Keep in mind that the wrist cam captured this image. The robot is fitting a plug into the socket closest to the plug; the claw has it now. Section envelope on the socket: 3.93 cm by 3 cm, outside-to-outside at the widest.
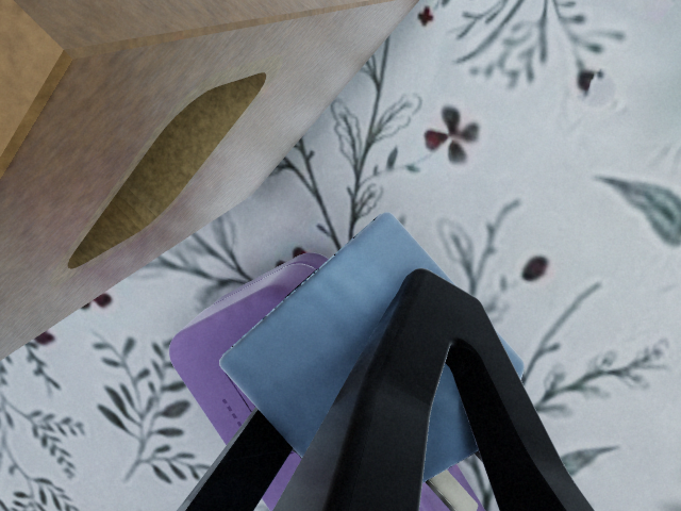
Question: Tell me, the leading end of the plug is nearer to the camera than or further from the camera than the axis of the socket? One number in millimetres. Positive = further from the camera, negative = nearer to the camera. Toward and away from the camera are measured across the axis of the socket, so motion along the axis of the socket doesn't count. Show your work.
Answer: Leading end at [300, 283], socket at [169, 170]
Gap along the axis ≈ 27.4 mm
Pushed straight in, it lands at [194, 179]
Its miss has a component of 23.2 px further from the camera
Scale that way ≈ 1.21 px/mm
Offset = 23.2 / 1.21 = 19.2 mm
Final answer: 19.2
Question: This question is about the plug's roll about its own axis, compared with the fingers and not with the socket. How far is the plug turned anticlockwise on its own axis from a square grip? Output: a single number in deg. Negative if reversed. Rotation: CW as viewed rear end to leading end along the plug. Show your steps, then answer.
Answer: Across its leading end, its midline runs from [242, 335] to [367, 222]
Square in the fingers, that would run from [249, 329] to [361, 228]
So it's rolled about 7° clockwise
Final answer: -7
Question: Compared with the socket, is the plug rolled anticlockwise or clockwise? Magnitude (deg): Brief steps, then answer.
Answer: Across its leading end, its midline runs from [242, 335] to [367, 222]
Matched to the socket, that would run from [239, 338] to [370, 220]
So it's rolled about 4° anticlockwise
Final answer: Anticlockwise, 4°
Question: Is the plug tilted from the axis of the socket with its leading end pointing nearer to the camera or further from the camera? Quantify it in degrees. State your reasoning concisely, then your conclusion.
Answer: If it were straight, the plug would be seen about 91° from end-on
It's seen about 90° from end-on
Its rear end leans 91 - 90 = 1° nearer to the camera, so its leading end points further from the camera
Final answer: Further, 1°
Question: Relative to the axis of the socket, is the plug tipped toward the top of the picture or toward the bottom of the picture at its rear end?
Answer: Down
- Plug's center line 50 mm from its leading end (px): [480, 484]
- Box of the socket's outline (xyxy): [51, 66, 279, 282]
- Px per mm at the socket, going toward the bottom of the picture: 6.4
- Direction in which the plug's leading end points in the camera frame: [-0.67, -0.75, 0.00]
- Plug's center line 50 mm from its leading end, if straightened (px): [491, 471]
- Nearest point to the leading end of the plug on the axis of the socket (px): [293, 292]
